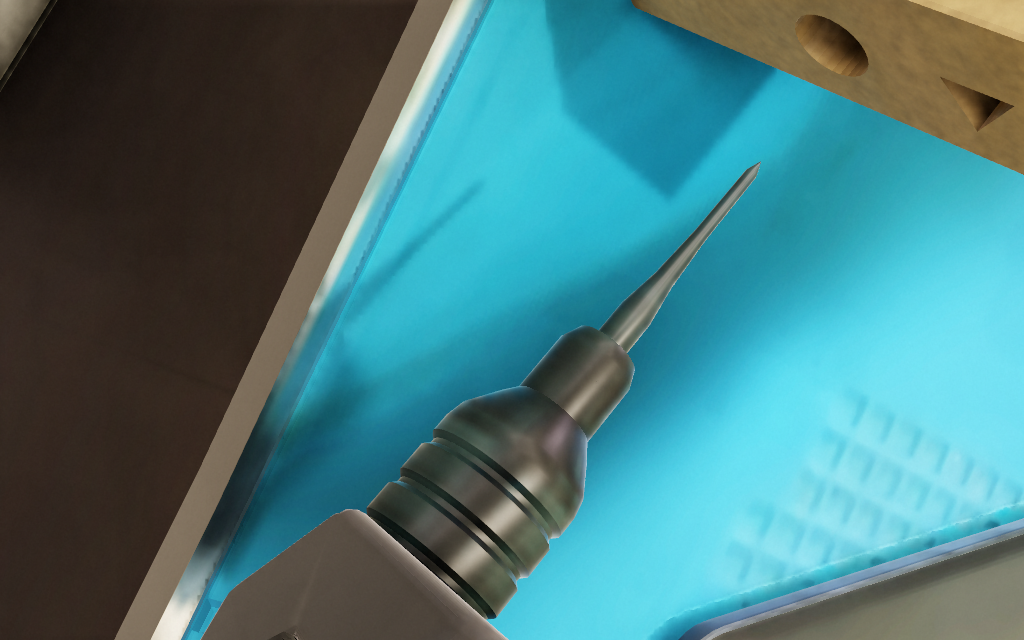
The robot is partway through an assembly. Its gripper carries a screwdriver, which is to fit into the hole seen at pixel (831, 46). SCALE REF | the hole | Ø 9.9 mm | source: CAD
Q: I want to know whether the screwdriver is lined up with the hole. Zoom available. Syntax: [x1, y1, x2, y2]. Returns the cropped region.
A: [534, 0, 1024, 490]
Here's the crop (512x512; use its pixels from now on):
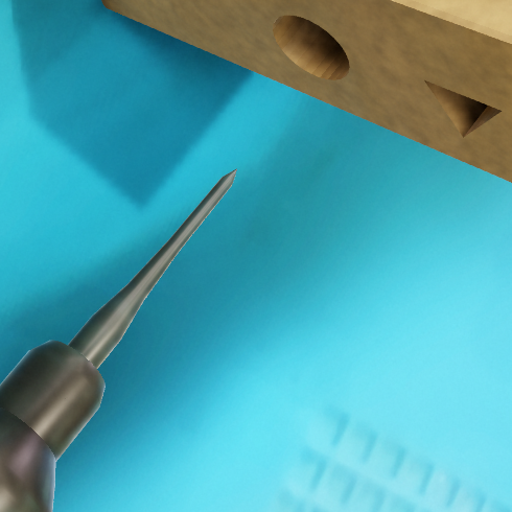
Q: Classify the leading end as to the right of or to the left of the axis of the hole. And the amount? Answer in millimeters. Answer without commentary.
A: right, 2 mm
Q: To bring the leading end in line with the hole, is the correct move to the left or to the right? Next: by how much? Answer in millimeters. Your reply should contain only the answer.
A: left, 2 mm
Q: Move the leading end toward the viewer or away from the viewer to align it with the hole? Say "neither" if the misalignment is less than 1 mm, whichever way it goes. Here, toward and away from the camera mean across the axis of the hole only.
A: away
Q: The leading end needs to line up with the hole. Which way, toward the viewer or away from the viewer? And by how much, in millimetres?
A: away, 9 mm
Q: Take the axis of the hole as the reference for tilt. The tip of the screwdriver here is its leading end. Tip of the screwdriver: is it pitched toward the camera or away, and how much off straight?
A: Away, 10°
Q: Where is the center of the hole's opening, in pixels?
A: x=310, y=48
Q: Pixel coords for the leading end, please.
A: x=237, y=168
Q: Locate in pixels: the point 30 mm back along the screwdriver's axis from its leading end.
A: x=57, y=387
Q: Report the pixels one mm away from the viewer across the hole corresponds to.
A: 4.5
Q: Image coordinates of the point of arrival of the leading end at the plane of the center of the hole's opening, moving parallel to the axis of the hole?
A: x=352, y=24
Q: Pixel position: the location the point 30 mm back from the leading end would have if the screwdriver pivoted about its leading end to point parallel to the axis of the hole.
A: x=52, y=399
